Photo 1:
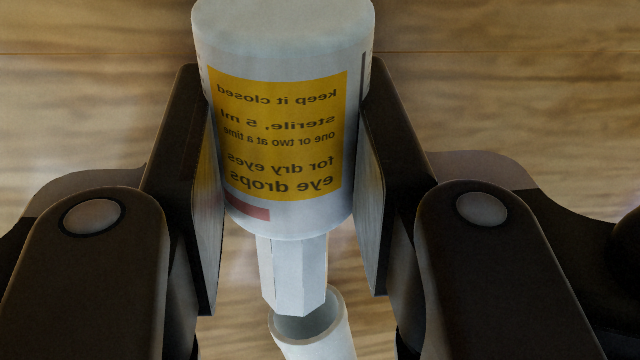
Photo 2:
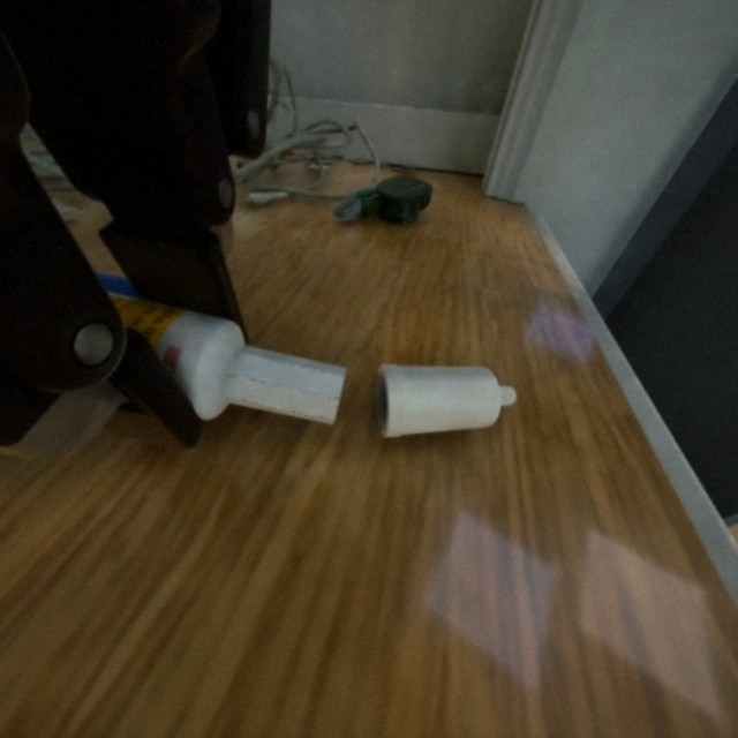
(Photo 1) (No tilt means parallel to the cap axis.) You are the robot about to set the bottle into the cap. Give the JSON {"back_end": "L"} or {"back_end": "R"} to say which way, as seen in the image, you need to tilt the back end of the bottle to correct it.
{"back_end": "L"}
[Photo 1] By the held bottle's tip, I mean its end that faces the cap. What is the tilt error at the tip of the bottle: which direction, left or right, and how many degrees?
Left, 11°
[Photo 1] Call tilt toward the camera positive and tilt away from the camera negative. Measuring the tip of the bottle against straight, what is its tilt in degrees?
-9°
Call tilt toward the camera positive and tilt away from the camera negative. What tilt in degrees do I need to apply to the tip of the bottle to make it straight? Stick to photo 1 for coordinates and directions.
+9°
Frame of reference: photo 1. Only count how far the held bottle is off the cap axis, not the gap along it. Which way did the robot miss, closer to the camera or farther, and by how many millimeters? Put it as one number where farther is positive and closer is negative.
-2.9 mm
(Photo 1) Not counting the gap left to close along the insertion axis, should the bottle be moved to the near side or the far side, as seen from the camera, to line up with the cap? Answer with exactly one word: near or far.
far
